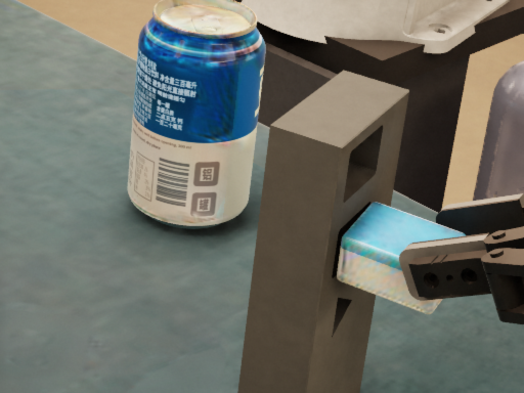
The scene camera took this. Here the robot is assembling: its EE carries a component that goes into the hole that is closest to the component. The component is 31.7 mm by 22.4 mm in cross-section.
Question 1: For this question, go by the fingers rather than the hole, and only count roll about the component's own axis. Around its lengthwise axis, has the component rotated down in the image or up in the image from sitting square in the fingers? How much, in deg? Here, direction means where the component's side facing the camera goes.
5.7 deg down

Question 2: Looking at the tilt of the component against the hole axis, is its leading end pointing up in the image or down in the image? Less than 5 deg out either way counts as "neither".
neither

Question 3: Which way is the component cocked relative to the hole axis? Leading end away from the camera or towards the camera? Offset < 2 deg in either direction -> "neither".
neither

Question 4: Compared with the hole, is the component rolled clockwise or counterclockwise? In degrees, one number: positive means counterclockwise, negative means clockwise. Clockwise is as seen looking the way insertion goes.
+6.3

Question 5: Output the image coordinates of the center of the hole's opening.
[351, 239]

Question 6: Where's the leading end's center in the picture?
[353, 239]

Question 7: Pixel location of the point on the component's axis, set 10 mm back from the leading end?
[376, 247]

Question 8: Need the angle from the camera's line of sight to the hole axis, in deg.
72.3

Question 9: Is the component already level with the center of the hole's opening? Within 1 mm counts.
yes

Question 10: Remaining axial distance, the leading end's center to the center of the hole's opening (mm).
0.9 mm

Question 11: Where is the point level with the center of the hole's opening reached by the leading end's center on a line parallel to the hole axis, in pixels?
[351, 238]
